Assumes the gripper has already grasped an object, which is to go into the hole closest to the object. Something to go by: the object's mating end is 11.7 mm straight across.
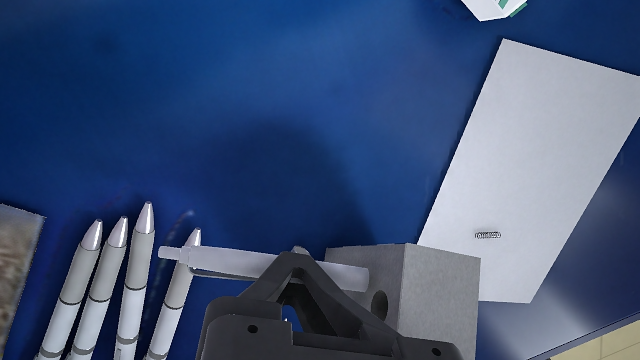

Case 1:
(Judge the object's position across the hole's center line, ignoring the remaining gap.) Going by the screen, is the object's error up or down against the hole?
The error is up on the screen.
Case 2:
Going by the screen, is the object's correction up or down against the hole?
The correction is down on the screen.
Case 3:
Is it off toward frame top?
Yes
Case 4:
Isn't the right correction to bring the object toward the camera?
Yes
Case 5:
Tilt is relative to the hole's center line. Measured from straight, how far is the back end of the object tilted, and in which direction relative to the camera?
10°, away from the camera
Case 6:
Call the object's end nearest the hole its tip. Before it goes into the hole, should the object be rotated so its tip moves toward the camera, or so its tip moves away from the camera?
It should be rotated so its tip moves away from the camera.
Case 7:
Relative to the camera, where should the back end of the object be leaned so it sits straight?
Toward the camera
